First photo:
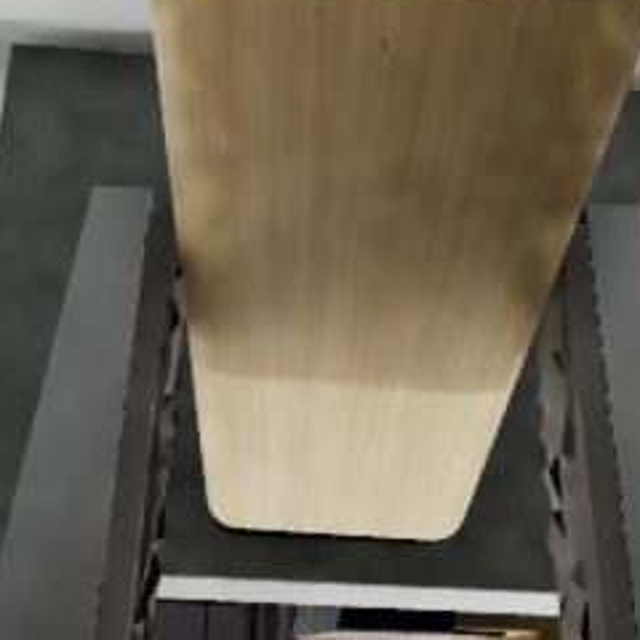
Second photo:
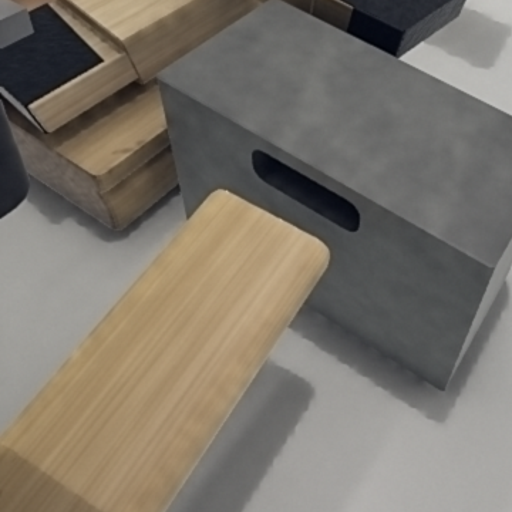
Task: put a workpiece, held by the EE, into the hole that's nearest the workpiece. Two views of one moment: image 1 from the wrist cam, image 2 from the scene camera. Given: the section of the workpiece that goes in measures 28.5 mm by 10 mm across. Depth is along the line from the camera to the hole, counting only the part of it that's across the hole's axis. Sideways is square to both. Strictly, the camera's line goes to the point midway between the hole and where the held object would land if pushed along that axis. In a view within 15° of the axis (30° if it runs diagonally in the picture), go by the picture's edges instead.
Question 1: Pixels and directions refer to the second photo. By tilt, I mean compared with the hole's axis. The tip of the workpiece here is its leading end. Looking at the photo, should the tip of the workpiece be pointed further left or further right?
It should be pointed further right.
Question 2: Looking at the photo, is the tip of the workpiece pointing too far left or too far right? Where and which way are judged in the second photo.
It's pointing too far left.
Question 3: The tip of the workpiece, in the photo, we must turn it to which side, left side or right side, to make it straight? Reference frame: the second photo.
right
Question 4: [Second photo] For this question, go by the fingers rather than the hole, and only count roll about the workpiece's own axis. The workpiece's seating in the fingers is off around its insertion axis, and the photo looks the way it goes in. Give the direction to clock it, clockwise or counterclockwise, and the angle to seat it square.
counterclockwise, 2.0°
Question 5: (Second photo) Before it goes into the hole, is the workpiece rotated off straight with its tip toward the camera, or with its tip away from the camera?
It's rotated with its tip toward the camera.
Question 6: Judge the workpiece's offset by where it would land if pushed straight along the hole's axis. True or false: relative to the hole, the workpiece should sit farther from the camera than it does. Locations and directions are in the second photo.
True
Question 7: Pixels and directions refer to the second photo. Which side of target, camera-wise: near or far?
Near.
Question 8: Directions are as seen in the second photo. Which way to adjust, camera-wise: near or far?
Far.
